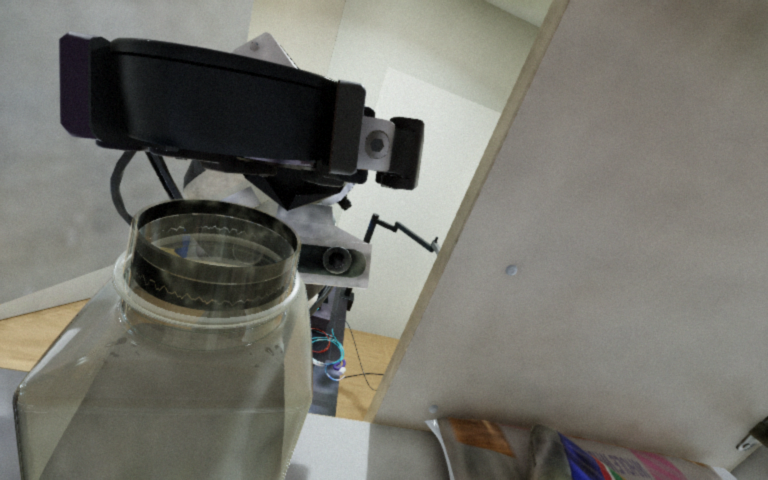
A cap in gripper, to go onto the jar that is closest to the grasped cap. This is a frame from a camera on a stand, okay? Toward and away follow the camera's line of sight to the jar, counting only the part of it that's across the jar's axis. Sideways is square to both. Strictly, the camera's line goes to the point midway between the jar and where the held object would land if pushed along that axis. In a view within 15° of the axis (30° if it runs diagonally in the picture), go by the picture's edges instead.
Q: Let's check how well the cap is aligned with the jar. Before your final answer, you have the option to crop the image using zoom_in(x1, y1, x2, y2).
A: zoom_in(30, 0, 380, 350)
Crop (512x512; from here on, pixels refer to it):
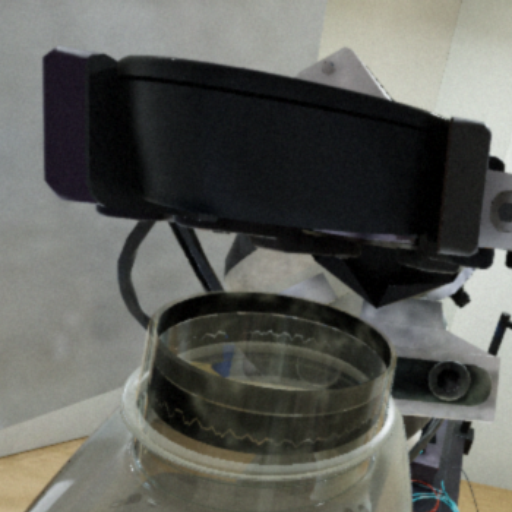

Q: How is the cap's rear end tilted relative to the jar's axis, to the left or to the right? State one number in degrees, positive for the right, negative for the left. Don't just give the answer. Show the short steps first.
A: Leading end at [312, 209]
10 mm back along its center line: [313, 154]
If it were straight, that would be at [322, 156]
The difference has a component of 9.7 px to the left
At about 5.99 px/mm, that's 9.7 / 5.99 = 1.6 mm
Its rear end leans asin(1.6 / 10) = 9° that way, so its leading end points to the right
=> -9

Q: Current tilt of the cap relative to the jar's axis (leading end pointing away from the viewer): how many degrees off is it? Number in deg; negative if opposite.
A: -6

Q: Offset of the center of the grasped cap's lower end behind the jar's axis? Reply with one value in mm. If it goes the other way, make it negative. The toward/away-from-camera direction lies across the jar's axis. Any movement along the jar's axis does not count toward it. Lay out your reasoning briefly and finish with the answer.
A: Leading end at [312, 209], jar at [287, 334]
Gap along the axis ≈ 29.0 mm
Pushed straight on, it lands at [289, 340]
Its miss has a component of 5.6 px toward the viewer
Scale that way ≈ 2.01 px/mm
Offset = 5.6 / 2.01 = 2.8 mm
=> -2.8

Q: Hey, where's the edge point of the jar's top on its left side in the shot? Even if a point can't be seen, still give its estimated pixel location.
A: [151, 313]

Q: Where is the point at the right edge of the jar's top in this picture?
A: [397, 352]

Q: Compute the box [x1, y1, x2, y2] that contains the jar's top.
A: [148, 290, 397, 395]

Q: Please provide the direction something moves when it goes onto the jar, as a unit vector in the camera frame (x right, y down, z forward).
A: [-0.33, 0.88, 0.35]

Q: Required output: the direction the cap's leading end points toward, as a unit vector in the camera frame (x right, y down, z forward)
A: [-0.15, 0.93, 0.33]
